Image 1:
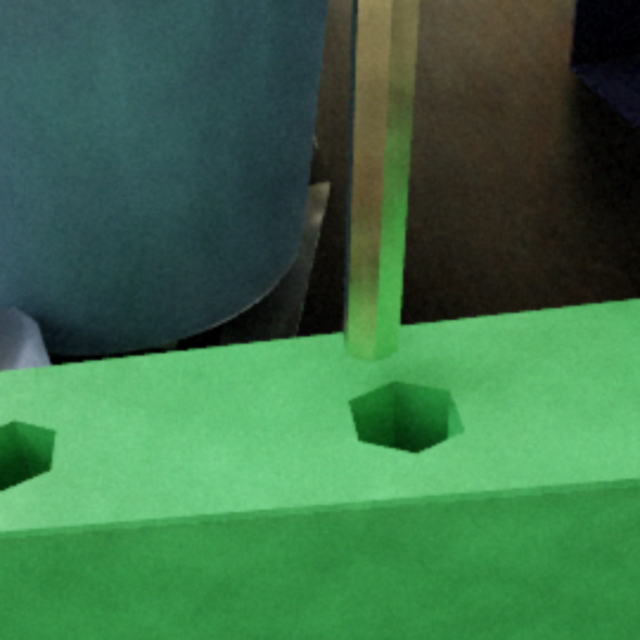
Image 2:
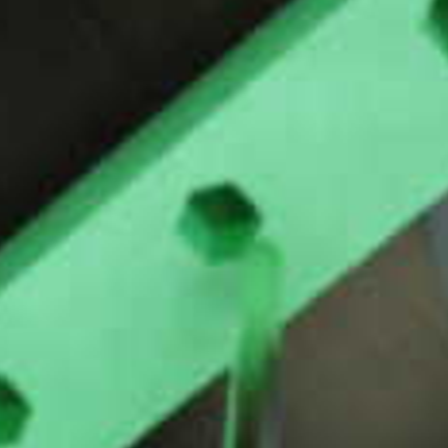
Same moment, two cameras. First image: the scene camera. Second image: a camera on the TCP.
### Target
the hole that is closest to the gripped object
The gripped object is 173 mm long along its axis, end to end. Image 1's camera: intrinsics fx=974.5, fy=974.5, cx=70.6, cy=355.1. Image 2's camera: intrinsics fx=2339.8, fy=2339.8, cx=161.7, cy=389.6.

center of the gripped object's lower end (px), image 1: (369,352)
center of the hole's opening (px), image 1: (404,415)
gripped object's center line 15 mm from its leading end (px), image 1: (379,181)
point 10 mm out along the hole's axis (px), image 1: (404,310)
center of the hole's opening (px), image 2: (219,223)
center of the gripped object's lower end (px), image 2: (262,254)
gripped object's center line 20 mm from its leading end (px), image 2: (250,332)
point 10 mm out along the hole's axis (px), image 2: (215,251)
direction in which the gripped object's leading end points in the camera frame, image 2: [0.09, -0.42, 0.90]
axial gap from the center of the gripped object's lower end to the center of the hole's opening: 3 mm
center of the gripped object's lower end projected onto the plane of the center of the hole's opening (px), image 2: (262,245)
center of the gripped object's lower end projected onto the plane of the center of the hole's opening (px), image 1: (370,382)
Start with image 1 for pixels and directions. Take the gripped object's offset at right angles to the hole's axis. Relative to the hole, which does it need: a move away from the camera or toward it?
toward
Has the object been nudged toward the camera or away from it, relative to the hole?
Away from it
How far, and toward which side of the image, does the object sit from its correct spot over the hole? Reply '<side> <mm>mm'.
left 3mm
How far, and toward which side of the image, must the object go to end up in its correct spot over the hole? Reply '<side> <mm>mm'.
right 3mm
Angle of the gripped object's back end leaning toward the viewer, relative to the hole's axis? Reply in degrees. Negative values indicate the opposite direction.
-3
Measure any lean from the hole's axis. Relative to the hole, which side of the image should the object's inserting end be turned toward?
Right
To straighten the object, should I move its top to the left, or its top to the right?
Top to the left
